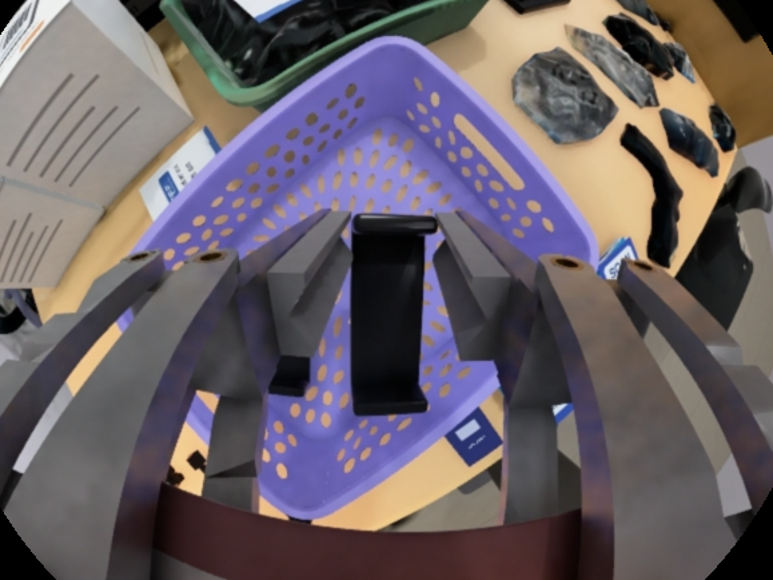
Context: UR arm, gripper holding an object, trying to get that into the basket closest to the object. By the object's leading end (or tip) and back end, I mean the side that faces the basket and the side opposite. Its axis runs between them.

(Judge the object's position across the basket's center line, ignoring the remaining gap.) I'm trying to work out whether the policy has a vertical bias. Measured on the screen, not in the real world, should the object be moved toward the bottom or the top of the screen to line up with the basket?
Top

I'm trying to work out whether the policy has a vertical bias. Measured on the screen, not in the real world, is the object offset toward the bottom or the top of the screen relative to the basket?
Bottom

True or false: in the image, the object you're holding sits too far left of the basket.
False

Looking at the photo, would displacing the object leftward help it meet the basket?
Yes

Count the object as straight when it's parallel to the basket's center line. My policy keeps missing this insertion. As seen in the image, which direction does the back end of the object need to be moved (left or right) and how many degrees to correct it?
Left, 5 degrees

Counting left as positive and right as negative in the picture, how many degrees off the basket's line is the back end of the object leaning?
-5°

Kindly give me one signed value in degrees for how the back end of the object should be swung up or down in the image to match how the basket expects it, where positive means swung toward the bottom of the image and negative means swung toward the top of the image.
-7°

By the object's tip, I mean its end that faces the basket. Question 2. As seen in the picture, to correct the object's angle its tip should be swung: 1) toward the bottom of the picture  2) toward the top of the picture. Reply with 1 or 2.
1
